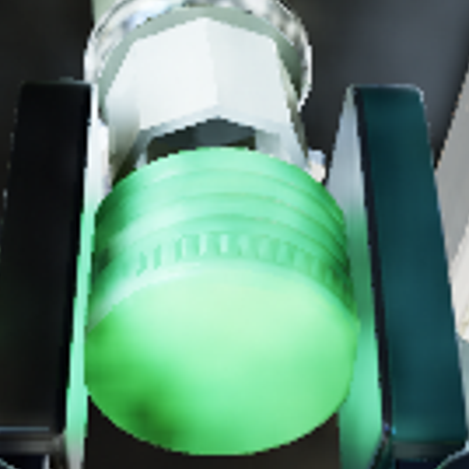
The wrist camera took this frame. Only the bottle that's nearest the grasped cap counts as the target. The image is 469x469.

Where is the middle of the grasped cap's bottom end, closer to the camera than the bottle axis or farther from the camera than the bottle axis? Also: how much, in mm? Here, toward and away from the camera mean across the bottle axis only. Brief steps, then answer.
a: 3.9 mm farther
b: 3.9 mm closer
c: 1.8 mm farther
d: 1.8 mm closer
Leading end at [217, 244], bottle at [212, 183]
Gap along the axis ≈ 6.6 mm
Pushed straight on, it lands at [211, 196]
Its miss has a component of 12.8 px farther from the camera
Scale that way ≈ 6.98 px/mm
Offset = 12.8 / 6.98 = 1.8 mm
Answer: c
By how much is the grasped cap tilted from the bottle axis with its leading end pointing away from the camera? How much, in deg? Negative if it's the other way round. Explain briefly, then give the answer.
If it were straight, the grasped cap would be seen about 48° from end-on
It's seen about 41° from end-on
Its back end leans 48 - 41 = 7° closer to the camera, so its leading end points farther from the camera
Answer: 7
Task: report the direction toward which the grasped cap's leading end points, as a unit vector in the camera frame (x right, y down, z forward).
[0.04, -0.65, 0.76]
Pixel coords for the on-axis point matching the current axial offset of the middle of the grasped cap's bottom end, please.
[218, 231]
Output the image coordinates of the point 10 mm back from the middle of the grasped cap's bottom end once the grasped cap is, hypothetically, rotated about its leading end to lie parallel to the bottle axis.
[226, 324]
